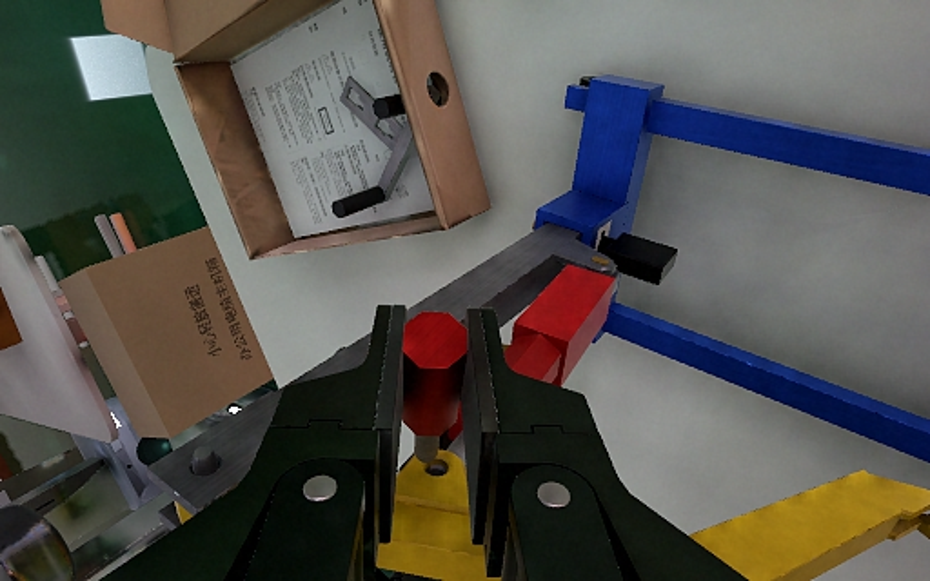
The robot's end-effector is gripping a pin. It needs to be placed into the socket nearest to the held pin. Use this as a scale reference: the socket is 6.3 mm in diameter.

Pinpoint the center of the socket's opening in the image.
(436, 466)

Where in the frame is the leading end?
(425, 454)

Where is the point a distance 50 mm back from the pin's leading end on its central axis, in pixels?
(433, 355)

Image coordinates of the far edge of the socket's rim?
(437, 457)

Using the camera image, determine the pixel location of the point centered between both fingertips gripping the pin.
(434, 346)

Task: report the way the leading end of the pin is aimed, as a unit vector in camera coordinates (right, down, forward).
[-0.08, 0.59, 0.80]

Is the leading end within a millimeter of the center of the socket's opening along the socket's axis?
no

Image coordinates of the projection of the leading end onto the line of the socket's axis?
(439, 435)

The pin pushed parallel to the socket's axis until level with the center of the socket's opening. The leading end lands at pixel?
(423, 486)

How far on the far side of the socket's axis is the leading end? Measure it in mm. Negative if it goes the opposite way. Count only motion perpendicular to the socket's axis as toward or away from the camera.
-7.5

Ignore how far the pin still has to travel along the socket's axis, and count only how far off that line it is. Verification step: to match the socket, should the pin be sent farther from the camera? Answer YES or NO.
YES

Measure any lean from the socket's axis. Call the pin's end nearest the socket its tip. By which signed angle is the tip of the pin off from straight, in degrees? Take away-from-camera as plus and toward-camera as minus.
+24.8°

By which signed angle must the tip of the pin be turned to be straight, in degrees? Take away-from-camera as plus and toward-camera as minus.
-24.8°

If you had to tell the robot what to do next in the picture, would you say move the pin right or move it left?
I'd say move it right.

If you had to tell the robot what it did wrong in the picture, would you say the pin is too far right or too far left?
I'd say it's too far left.
